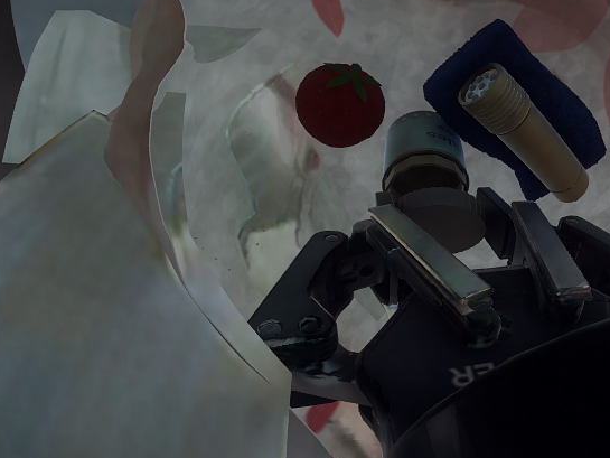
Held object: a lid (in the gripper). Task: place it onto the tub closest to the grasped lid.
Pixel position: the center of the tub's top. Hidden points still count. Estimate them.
(426, 196)
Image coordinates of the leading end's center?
(436, 216)
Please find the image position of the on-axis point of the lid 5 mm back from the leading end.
(437, 225)
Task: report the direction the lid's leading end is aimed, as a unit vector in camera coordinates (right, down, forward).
[0.08, -0.86, 0.50]
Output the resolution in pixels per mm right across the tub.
1.9
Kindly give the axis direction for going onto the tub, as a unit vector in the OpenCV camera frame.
[0.08, -0.76, 0.65]
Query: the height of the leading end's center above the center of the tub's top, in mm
9.1
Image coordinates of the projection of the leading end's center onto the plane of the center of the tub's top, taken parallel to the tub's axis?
(436, 204)
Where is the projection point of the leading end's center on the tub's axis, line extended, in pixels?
(427, 208)
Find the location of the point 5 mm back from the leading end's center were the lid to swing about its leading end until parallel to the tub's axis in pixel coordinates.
(437, 224)
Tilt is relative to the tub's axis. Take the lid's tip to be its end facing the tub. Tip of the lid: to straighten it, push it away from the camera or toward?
Away
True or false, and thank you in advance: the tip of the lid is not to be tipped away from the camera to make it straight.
False
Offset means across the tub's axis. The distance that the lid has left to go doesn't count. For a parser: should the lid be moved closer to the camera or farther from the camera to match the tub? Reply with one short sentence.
It should be moved closer to the camera.
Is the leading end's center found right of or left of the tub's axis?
right
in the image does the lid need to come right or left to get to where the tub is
left
